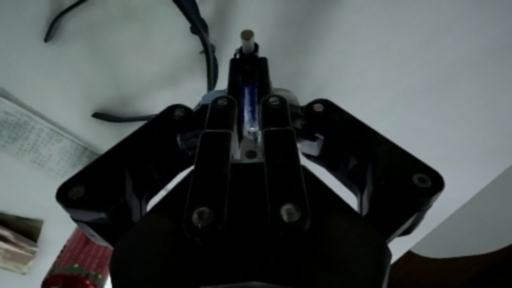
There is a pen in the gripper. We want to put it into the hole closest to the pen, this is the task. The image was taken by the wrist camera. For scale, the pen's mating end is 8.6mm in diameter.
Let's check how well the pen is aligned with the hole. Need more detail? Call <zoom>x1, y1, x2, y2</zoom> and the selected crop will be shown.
<zoom>200, 90, 300, 190</zoom>
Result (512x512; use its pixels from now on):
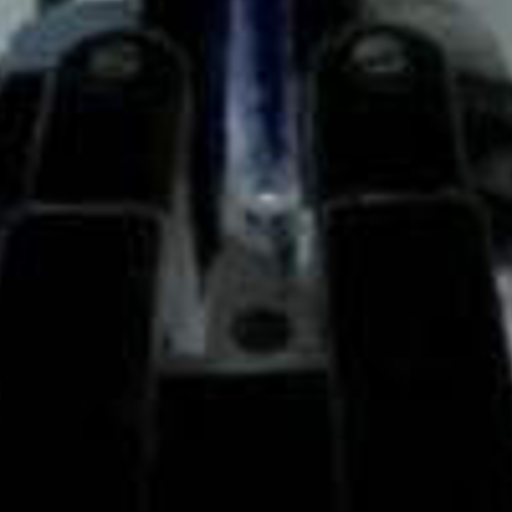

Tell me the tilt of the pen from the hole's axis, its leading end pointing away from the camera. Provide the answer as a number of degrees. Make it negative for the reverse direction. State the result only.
16

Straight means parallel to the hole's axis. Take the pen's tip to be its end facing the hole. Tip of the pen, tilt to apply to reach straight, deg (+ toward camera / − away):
16°

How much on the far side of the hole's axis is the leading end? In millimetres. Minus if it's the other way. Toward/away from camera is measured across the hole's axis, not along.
5.0

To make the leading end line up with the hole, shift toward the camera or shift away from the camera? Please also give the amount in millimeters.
5.0 mm toward

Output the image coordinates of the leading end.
[283, 297]

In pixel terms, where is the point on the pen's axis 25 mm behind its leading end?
[279, 241]

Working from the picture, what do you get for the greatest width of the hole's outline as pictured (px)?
63

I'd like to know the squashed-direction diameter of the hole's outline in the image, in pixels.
50

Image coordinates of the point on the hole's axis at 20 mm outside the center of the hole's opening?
[262, 260]

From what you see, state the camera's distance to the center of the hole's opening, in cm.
27.6 cm

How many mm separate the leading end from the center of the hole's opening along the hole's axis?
3.6 mm

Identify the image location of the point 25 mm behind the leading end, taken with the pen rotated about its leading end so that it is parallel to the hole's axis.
[285, 206]

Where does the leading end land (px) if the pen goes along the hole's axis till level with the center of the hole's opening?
[282, 309]
